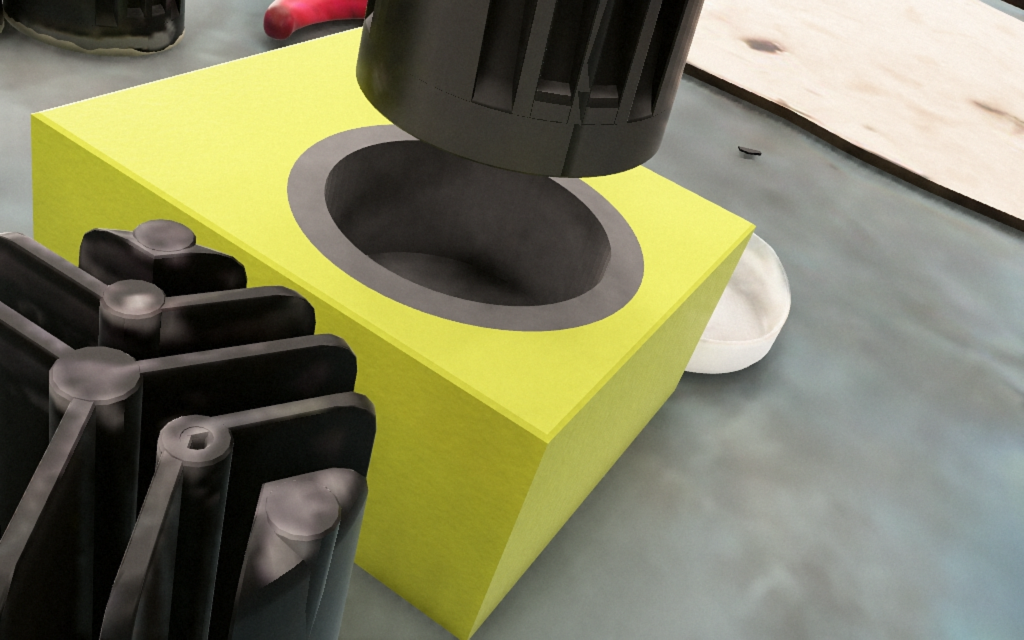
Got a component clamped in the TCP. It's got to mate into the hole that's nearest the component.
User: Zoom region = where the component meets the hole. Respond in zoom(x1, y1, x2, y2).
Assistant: zoom(160, 0, 700, 540)
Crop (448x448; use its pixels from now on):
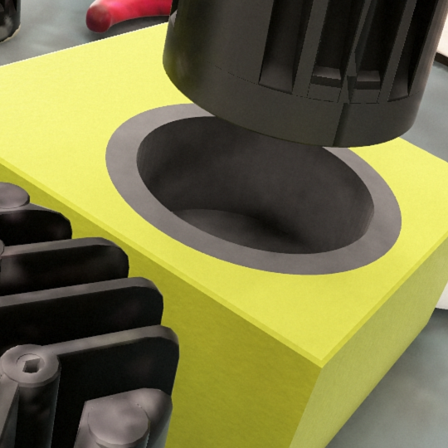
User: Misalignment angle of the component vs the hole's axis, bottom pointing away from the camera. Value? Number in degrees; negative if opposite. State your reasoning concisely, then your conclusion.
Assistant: If it were straight, the component would be seen about 67° from end-on
It's seen about 67° from end-on
Its top leans 67 - 67 = 0°
So: 0
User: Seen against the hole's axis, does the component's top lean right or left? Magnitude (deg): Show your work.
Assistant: Bottom at (291, 81)
10 mm back along its center line: (303, 31)
If it were straight, that would be at (306, 32)
The difference has a component of 2.7 px left
At about 5.45 px/mm, that's 2.7 / 5.45 = 0.5 mm
Its top leans asin(0.5 / 10) = 3° that way, so its bottom points right
So: Left, 3°
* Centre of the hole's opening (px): (258, 178)
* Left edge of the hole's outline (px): (140, 142)
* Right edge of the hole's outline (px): (374, 212)
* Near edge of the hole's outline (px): (239, 244)
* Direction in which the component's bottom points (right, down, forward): [-0.22, 0.78, 0.59]
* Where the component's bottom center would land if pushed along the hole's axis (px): (263, 179)
